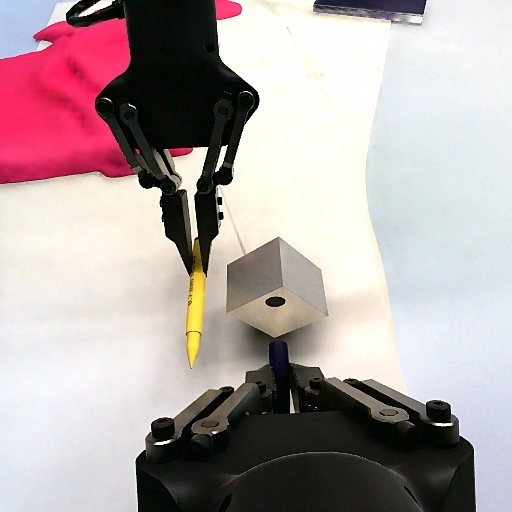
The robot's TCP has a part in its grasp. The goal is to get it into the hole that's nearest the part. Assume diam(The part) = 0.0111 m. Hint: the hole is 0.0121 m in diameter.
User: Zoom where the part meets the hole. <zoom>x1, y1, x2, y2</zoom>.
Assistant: <zoom>200, 240, 380, 420</zoom>
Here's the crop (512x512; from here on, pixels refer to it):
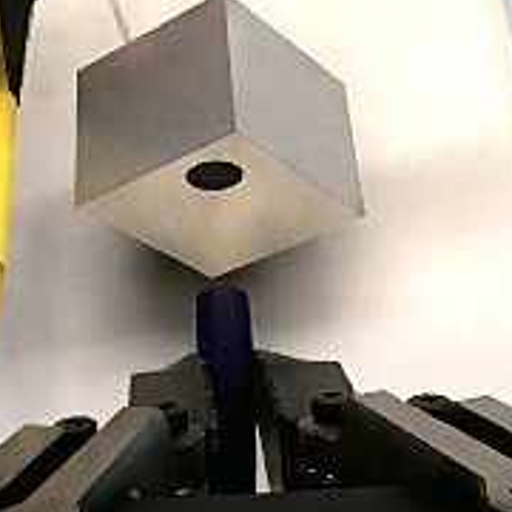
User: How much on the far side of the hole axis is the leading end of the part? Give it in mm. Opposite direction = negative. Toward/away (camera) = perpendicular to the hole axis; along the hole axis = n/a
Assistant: 3.1
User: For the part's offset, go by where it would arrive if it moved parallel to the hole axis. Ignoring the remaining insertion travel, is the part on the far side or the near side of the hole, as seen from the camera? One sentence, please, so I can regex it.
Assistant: It is on the far side.
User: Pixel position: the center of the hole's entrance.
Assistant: (214, 176)
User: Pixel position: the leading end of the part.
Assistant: (221, 295)
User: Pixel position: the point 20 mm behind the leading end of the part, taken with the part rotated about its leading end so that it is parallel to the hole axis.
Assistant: (227, 394)
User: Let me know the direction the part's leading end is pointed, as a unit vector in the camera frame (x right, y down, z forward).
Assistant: [-0.04, -0.87, 0.49]
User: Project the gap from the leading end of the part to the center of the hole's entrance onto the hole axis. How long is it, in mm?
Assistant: 25.5 mm
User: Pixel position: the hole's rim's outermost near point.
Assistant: (213, 160)
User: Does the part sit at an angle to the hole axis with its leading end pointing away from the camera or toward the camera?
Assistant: Toward
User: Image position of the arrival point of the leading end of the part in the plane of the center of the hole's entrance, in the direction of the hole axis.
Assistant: (213, 183)
